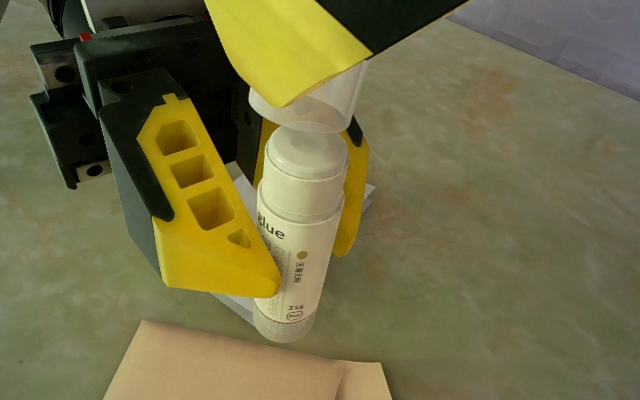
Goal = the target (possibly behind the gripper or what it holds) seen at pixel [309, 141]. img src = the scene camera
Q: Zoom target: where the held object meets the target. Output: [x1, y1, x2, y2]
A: [200, 20, 400, 220]
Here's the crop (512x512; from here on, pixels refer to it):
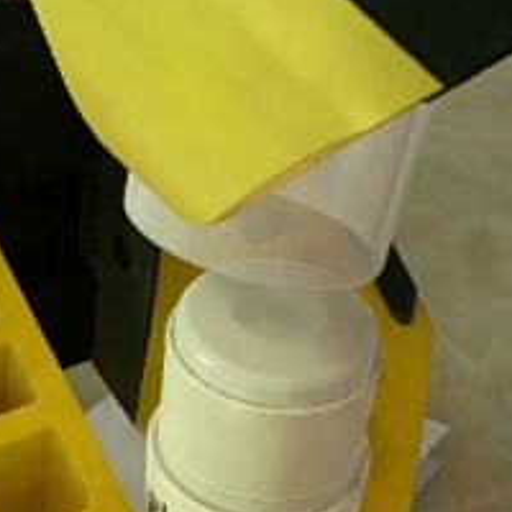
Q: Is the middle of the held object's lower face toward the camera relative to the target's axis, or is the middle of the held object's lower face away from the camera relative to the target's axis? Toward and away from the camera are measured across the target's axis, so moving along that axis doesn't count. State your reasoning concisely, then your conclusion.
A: Lower end at [255, 231], target at [279, 310]
Gap along the axis ≈ 7.9 mm
Pushed straight on, it lands at [248, 296]
Its miss has a component of 10.3 px away from the camera
Scale that way ≈ 6.2 px/mm
Offset = 10.3 / 6.2 = 1.7 mm
So: away
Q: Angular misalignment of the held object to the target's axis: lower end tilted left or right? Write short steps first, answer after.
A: Lower end at [255, 231]
10 mm back along its center line: [280, 131]
If it were straight, that would be at [266, 139]
The difference has a component of 13.2 px right
At about 11.06 px/mm, that's 13.2 / 11.06 = 1.2 mm
Its back end leans asin(1.2 / 10) = 7° that way, so its lower end points left
So: left
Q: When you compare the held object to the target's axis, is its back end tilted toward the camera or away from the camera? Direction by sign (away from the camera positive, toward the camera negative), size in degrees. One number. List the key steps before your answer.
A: If it were straight, the held object would be seen about 55° from end-on
It's seen about 69° from end-on
Its back end leans 69 - 55 = 14° away from the camera, so its lower end points toward the camera
So: +14
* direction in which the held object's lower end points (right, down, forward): [-0.25, 0.81, 0.52]
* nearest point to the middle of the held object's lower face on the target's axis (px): [288, 246]
